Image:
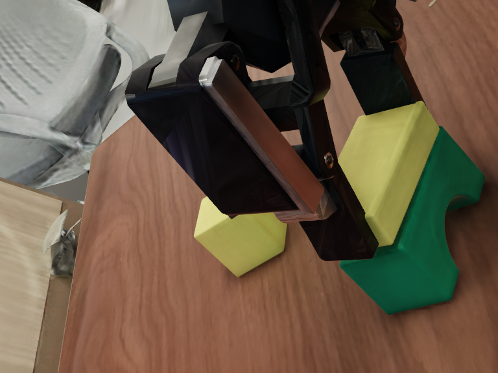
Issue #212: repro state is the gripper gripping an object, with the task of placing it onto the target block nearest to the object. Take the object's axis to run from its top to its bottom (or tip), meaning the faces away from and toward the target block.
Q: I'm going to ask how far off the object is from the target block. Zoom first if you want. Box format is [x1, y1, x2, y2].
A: [208, 40, 498, 330]
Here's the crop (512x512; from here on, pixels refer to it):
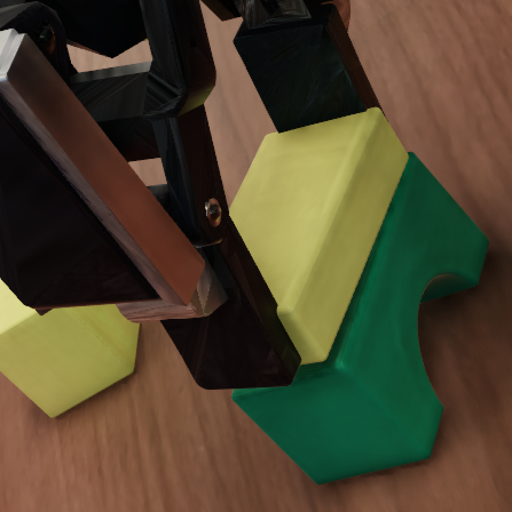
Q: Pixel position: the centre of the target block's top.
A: [322, 270]
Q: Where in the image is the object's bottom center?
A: [311, 266]
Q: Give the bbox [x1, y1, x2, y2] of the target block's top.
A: [226, 146, 413, 399]
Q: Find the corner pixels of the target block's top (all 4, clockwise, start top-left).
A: [304, 188], [413, 146], [342, 365], [226, 399]
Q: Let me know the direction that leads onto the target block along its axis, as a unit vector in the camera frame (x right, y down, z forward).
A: [0.65, 0.65, 0.40]
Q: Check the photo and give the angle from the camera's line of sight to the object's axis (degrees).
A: 59°
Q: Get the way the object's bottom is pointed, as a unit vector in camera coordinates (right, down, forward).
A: [0.54, 0.71, 0.45]
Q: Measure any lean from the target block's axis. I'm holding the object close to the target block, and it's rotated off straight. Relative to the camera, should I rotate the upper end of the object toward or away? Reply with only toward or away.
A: away
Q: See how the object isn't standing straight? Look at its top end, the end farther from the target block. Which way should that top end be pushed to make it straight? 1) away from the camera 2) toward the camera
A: 1
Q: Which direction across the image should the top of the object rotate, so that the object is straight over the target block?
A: Left
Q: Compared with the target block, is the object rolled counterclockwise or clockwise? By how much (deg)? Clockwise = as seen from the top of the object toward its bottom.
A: Clockwise, 1°
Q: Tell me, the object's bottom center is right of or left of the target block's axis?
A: Left
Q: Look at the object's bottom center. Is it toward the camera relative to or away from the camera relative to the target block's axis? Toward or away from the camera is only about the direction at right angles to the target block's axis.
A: Toward
